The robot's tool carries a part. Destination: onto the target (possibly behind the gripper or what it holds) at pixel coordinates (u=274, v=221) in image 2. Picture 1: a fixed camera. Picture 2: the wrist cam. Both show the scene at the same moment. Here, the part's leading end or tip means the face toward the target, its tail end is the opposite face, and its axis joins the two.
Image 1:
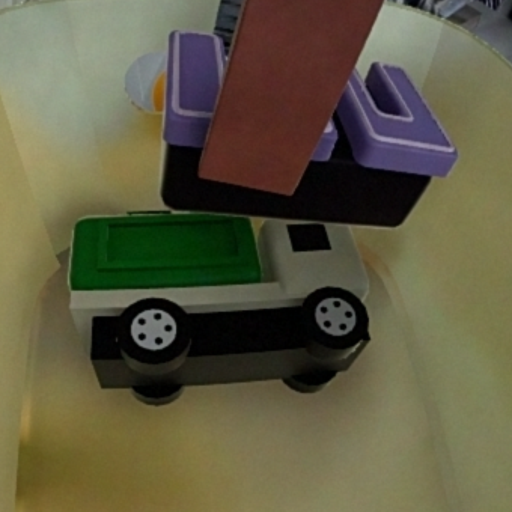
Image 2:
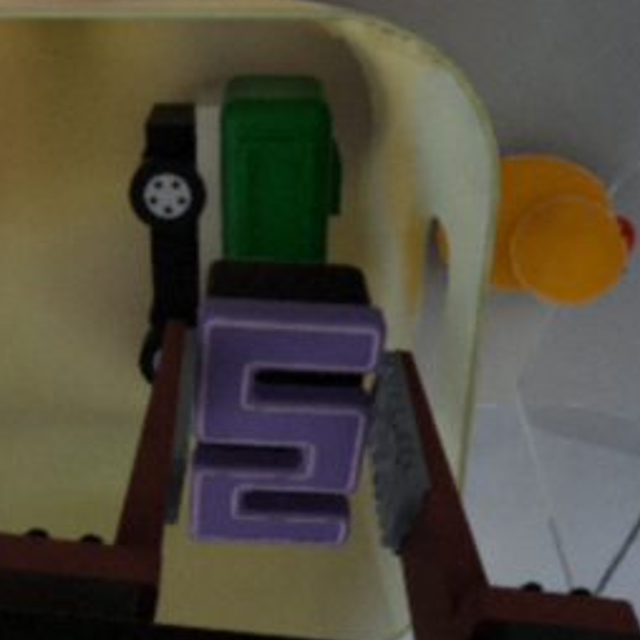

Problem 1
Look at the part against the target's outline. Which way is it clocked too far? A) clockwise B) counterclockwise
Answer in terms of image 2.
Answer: A

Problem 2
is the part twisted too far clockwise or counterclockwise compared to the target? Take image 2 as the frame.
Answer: clockwise

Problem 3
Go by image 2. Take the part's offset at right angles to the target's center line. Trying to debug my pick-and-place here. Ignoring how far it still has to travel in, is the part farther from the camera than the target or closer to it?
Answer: Farther

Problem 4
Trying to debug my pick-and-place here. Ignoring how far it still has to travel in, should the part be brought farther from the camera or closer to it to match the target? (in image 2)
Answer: Closer

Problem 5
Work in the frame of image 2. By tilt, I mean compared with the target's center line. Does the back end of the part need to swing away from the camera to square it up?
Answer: No

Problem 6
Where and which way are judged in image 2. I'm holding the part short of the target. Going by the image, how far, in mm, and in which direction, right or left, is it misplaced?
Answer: 1.7 mm, left
